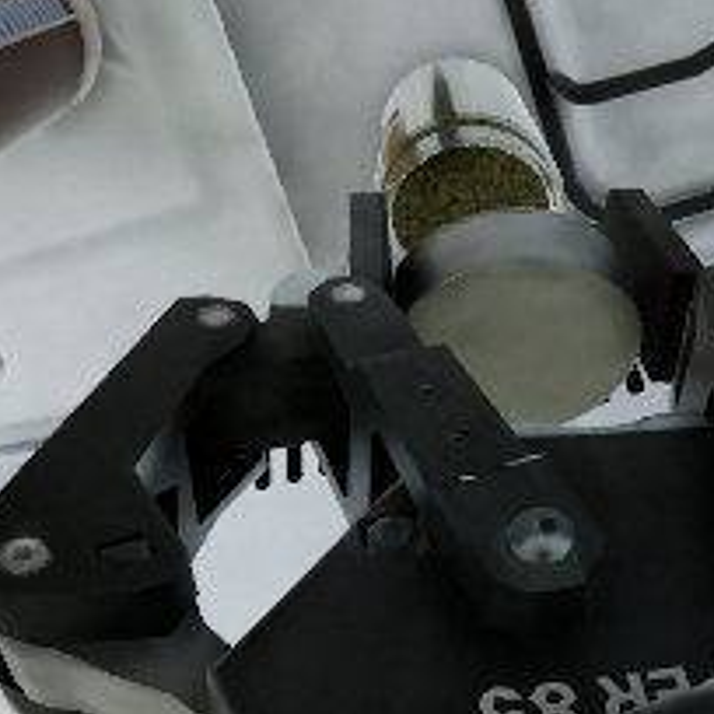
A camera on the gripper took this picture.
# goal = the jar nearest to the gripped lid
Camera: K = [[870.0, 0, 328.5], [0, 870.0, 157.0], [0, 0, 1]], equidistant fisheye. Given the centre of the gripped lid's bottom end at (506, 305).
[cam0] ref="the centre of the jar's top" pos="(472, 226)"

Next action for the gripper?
Swing the gripped lid's back end 17.2° toward the camera, pivoting on its leading end. Move the gripped lid 3.9 mm left and 3.9 mm toward the camera. Then guide it straight on.
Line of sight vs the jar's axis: 21.2°
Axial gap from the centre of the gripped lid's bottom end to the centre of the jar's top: 32.7 mm
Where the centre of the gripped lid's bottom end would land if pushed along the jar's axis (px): (493, 239)
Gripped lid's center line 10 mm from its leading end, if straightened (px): (511, 330)
